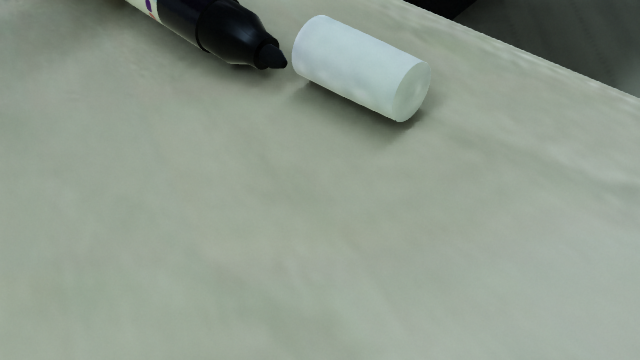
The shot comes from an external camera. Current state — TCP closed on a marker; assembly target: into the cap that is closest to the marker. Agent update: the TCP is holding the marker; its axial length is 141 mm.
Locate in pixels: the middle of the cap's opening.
(313, 45)
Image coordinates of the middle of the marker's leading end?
(285, 65)
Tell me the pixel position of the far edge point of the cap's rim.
(328, 54)
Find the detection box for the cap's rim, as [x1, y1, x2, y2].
[292, 15, 333, 75]
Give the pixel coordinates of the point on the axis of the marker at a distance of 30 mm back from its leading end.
(202, 14)
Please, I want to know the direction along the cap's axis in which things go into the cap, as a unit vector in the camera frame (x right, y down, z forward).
[0.75, 0.45, -0.49]
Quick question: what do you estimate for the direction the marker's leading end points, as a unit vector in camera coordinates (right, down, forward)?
[0.70, 0.50, -0.50]
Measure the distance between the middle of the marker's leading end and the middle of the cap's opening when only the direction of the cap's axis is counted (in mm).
2 mm
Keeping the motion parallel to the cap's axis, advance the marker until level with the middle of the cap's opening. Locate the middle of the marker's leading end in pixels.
(292, 68)
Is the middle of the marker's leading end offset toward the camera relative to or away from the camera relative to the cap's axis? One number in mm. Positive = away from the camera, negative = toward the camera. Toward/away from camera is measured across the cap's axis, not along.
-3
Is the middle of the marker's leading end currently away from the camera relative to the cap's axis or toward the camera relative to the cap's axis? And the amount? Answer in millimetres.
toward, 3 mm
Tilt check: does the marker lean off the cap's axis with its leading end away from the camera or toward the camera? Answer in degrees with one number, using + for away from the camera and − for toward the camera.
-1
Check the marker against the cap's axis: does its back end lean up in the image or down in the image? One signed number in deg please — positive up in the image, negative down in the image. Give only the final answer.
4
